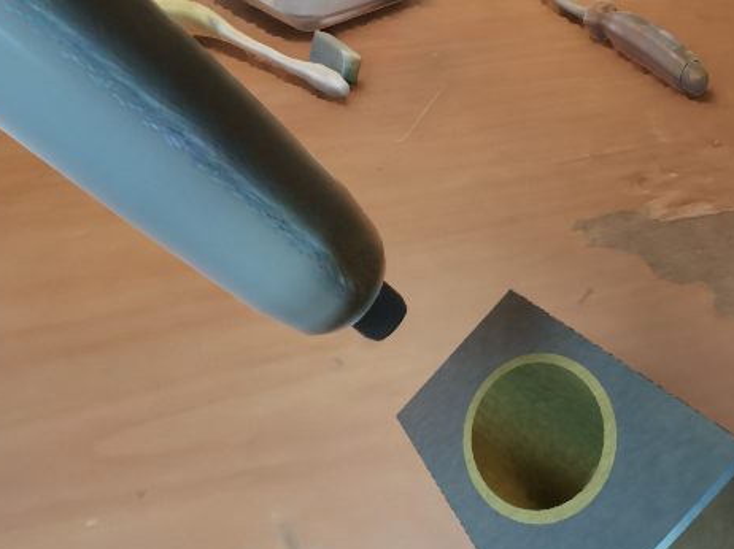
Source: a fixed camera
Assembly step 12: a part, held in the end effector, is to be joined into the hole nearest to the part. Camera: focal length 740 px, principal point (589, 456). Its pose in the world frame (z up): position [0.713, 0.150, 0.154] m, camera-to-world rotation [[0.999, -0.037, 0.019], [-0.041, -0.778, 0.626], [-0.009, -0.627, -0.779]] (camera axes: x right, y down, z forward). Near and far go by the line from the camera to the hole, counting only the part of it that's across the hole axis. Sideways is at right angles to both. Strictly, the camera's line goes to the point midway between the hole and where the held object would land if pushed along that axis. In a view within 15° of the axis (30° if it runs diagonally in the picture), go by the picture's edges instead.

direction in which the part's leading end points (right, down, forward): [0.61, 0.53, 0.59]
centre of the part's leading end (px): (391, 322)
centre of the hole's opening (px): (531, 429)
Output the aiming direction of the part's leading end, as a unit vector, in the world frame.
[0.60, -0.07, -0.80]
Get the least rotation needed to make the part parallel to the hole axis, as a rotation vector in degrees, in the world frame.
[0, 0, 0]
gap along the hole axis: 24.7 mm
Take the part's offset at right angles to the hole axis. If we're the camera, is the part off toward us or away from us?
away from us
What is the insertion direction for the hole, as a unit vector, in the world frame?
[0.59, -0.07, -0.80]
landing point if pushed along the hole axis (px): (510, 423)
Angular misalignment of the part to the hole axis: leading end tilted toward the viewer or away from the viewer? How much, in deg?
0°
